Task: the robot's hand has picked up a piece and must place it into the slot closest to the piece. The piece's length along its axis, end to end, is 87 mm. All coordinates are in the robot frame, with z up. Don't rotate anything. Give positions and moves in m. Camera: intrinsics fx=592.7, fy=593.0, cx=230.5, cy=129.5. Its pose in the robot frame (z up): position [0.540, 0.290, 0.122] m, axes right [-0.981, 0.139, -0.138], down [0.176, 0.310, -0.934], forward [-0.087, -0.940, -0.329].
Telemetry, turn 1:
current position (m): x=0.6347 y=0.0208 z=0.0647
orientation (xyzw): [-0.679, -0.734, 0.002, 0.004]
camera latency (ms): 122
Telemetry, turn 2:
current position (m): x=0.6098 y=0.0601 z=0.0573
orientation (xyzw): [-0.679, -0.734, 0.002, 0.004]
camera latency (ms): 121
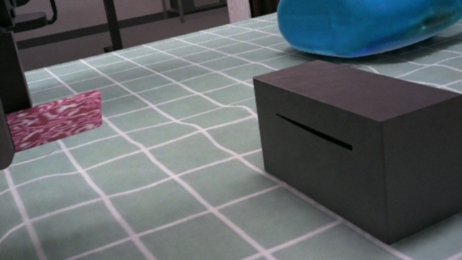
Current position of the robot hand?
x=0.6098 y=0.0601 z=0.0573
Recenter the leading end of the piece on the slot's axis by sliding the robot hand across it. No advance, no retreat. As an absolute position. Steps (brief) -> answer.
Now at x=0.6098 y=0.0601 z=0.0573
Move by x=-0.0080 y=0.0236 z=-0.0270
x: 0.6098 - 0.0080 = 0.6018
y: 0.0601 + 0.0236 = 0.0837
z: 0.0573 - 0.0270 = 0.0303
=> x=0.6018 y=0.0837 z=0.0303
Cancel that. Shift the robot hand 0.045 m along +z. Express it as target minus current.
x=0.0000 y=0.0000 z=0.0450
